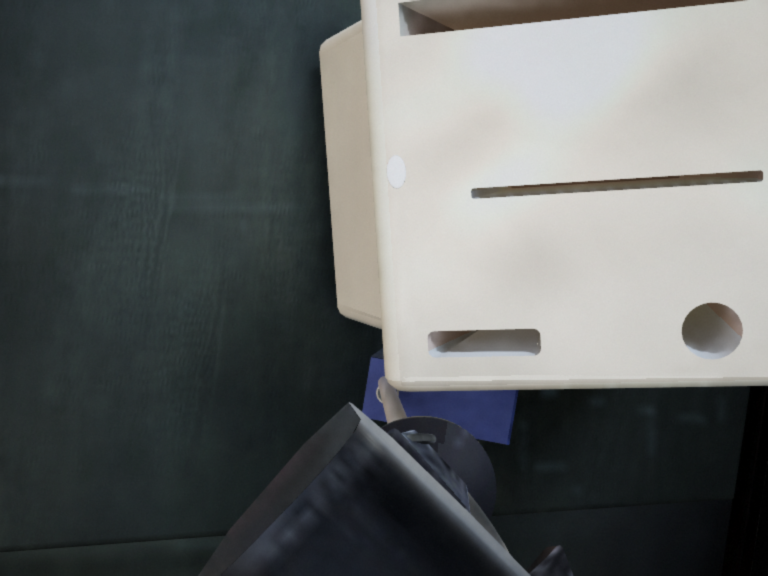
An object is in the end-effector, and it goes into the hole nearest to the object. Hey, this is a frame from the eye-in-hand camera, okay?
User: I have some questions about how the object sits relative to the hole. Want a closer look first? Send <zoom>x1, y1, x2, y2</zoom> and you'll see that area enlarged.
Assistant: <zoom>320, 310, 420, 410</zoom>
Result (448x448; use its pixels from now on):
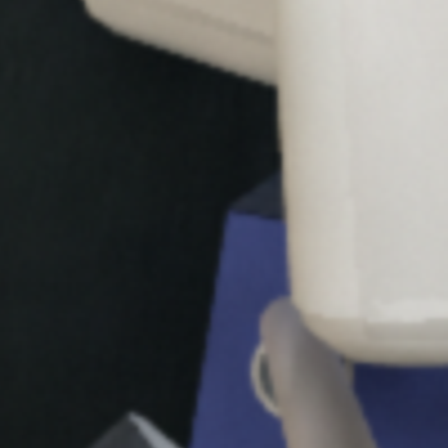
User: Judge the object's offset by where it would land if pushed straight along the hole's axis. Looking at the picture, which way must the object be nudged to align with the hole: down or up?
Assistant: Down
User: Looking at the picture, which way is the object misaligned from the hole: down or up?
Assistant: Up
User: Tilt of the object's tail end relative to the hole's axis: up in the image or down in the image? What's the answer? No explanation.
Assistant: down
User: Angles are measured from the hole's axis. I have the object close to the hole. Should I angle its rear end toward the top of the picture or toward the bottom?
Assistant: Top
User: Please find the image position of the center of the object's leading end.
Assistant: (290, 323)
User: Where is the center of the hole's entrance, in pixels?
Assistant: (302, 372)
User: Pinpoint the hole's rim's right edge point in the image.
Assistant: (346, 373)
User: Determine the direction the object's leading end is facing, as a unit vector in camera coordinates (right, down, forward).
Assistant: [-0.07, -0.11, 0.99]
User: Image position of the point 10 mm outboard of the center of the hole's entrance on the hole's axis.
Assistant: (277, 401)
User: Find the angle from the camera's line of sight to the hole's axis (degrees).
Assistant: 12°
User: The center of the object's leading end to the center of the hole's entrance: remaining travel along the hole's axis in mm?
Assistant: Hard to tell from nearly end-on: roughly 0 to 4 mm. A side view would help.
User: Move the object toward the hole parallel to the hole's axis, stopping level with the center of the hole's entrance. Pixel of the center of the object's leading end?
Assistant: (291, 322)
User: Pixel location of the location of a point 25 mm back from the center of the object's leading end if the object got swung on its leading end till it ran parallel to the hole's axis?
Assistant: (221, 394)
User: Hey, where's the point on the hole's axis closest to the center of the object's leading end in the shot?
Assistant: (301, 373)
